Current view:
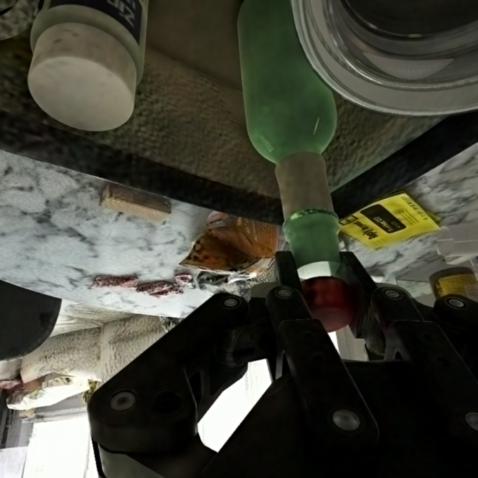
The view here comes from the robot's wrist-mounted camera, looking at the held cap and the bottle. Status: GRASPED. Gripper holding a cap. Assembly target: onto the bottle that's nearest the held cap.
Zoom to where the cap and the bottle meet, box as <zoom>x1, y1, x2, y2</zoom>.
<zoom>240, 240, 360, 360</zoom>
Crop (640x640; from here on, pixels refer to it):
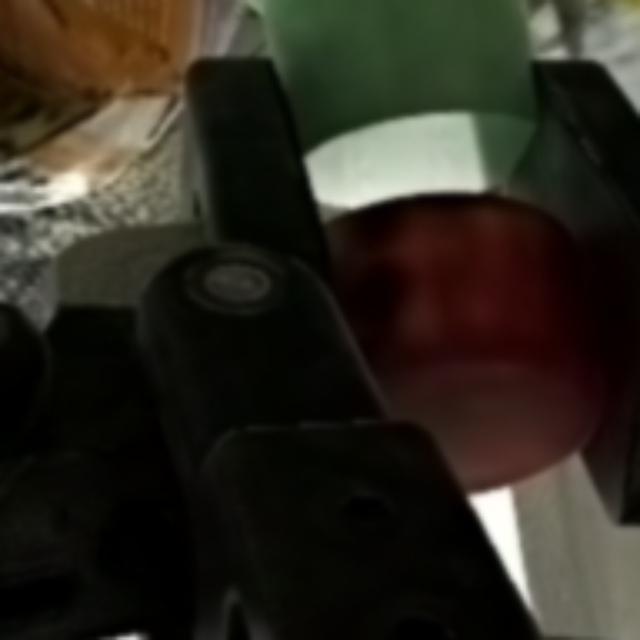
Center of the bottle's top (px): (419,163)
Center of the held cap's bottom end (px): (420,277)
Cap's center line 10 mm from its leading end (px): (441,392)
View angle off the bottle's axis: 70 degrees
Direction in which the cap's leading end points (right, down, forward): [-0.01, -0.76, 0.65]
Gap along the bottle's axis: 12.4 mm
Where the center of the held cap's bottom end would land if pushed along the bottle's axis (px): (395,128)
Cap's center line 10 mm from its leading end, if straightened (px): (442,405)
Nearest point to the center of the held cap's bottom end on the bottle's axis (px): (444,306)
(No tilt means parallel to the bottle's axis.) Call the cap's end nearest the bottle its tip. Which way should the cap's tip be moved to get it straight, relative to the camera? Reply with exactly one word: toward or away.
toward
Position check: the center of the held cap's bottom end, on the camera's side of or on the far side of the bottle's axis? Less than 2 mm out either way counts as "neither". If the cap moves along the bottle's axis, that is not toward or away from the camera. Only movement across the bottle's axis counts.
Camera's side
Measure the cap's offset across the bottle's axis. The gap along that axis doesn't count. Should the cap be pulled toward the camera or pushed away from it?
pushed
